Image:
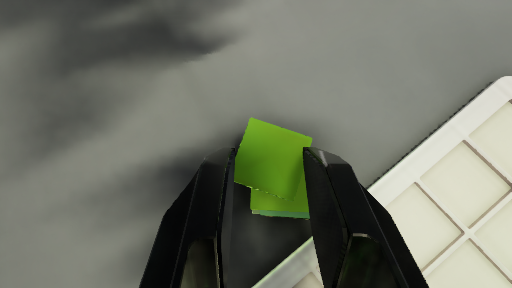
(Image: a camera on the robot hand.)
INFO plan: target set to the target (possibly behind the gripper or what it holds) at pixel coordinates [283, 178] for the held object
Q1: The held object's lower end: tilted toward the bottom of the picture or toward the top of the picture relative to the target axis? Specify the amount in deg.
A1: Unclear from this view: somewhere between 6.0° up and 25.0° down. A closer look or another angle would help.
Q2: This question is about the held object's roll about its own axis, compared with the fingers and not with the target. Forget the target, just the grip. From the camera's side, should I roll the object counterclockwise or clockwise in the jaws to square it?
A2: counterclockwise
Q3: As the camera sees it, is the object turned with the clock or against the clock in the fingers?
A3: with
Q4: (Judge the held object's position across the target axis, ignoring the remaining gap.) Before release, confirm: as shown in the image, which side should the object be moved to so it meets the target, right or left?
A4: Right
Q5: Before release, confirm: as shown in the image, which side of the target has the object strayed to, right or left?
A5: Left
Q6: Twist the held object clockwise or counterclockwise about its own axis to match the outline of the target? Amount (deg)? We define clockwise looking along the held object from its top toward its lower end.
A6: 16.4° counterclockwise
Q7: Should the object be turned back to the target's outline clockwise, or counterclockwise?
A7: counterclockwise
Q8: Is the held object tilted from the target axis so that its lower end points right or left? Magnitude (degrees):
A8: Hard to tell from this view: somewhere between 30.0° left and 0.0°. A closer look or another angle would help.
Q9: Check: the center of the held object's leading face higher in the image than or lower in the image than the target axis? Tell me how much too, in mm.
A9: 7.0 mm higher
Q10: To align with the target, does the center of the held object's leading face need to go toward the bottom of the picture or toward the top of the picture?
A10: down
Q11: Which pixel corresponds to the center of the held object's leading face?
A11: (270, 159)
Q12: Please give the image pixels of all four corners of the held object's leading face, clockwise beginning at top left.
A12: (250, 119), (311, 139), (292, 202), (228, 179)
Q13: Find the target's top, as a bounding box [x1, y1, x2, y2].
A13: [249, 146, 316, 213]
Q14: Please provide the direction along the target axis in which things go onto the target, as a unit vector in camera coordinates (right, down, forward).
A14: [0.08, 0.24, 0.97]
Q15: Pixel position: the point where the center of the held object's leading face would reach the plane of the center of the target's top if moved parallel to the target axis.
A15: (271, 162)
